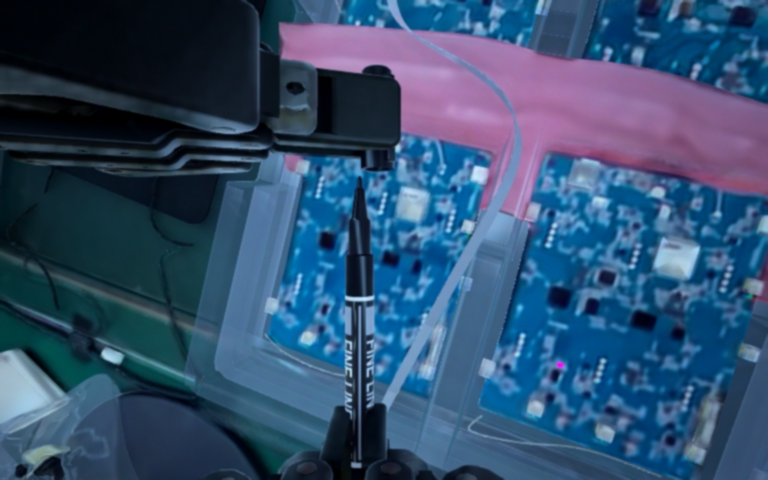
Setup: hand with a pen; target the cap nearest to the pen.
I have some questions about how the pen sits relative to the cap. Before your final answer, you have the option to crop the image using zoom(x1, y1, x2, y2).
zoom(290, 110, 420, 240)
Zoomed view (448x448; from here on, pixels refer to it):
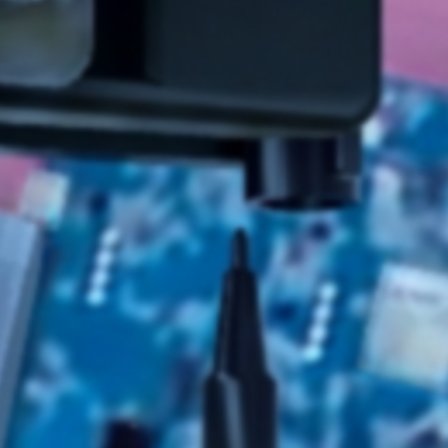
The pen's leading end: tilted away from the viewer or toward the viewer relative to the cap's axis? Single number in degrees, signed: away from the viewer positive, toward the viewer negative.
-2
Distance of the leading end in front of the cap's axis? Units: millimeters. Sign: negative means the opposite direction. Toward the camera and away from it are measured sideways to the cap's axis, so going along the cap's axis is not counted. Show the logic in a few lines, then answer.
Leading end at [240, 227], cap at [301, 203]
Gap along the axis ≈ 1.7 mm
Pushed straight in, it lands at [240, 209]
Its miss has a component of 7.5 px away from the viewer
Scale that way ≈ 1.6 px/mm
Offset = 7.5 / 1.6 = 4.7 mm
Final answer: -4.7
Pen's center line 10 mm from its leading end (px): [240, 330]
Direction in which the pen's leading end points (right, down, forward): [0.00, -1.00, -0.04]
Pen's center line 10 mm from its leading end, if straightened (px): [239, 330]
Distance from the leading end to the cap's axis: 7.5 mm
